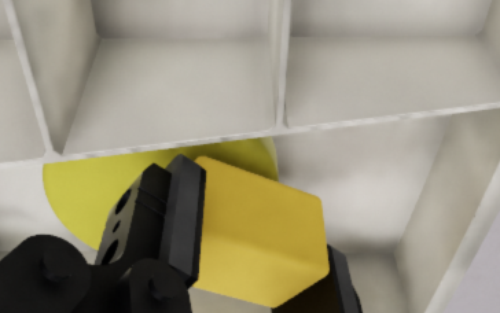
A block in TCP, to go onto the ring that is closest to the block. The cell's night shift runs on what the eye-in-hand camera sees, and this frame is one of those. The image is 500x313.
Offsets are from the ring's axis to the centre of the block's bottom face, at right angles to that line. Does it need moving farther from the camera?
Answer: Yes.
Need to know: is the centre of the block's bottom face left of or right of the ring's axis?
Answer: right
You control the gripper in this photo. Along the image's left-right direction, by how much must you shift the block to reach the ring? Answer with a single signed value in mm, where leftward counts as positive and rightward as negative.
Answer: +21.1 mm
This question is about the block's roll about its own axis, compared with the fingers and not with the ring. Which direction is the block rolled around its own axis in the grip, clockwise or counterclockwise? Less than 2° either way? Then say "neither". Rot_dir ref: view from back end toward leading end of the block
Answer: counterclockwise
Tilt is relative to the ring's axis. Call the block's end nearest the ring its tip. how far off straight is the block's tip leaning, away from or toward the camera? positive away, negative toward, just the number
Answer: -10°
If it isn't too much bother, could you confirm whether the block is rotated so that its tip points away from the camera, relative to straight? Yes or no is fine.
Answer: No
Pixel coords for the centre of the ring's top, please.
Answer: [160, 198]
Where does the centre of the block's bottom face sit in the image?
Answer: [239, 197]
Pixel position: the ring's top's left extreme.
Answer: [43, 191]
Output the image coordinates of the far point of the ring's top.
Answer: [160, 270]
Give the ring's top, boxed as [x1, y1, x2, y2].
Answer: [42, 104, 276, 270]
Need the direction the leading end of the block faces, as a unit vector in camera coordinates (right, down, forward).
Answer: [0.03, -0.79, 0.62]
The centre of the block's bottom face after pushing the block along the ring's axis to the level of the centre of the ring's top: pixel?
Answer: [239, 181]
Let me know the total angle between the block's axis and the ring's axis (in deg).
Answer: 10°
